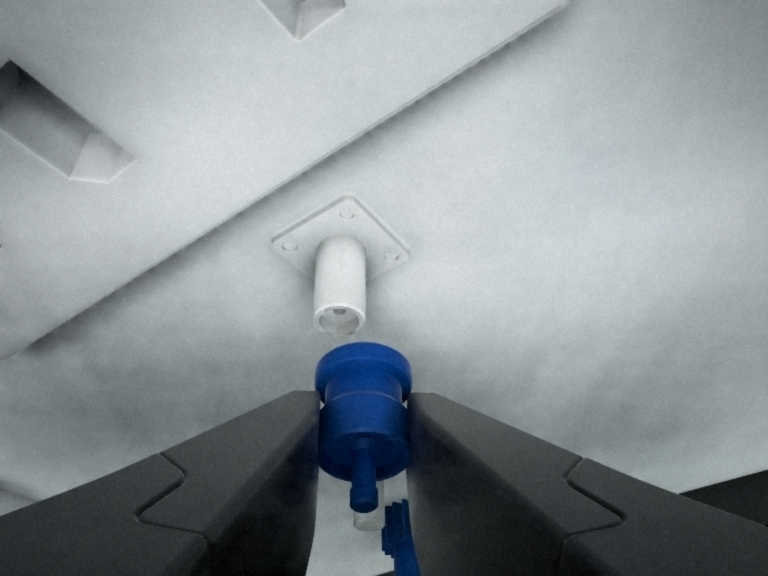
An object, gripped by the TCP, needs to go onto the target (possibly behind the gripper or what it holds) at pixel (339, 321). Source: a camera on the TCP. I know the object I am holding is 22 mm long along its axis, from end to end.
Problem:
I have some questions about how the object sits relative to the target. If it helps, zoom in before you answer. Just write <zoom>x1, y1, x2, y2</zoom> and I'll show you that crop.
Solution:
<zoom>170, 226, 520, 576</zoom>
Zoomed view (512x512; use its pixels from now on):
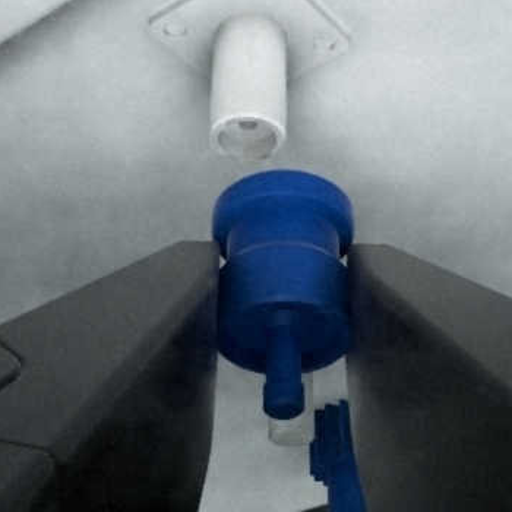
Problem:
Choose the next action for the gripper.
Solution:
Tilt the object's tail end 5° away from the camera, pivoting on its leading end. Move the object 3.8 mm left and 2.4 mm toward the camera. Then push it straight on.
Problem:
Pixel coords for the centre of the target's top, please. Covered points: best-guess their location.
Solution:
[247, 140]
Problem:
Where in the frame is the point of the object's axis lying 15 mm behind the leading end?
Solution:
[283, 340]
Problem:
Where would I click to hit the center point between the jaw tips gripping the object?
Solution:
[295, 276]
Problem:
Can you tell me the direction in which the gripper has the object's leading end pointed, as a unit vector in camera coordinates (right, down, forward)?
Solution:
[-0.02, -0.69, 0.72]
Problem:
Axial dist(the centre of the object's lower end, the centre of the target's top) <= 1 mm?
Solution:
No
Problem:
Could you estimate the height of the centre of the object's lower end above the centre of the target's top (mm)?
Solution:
7.7
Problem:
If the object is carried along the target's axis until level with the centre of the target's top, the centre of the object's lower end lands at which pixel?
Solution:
[282, 154]
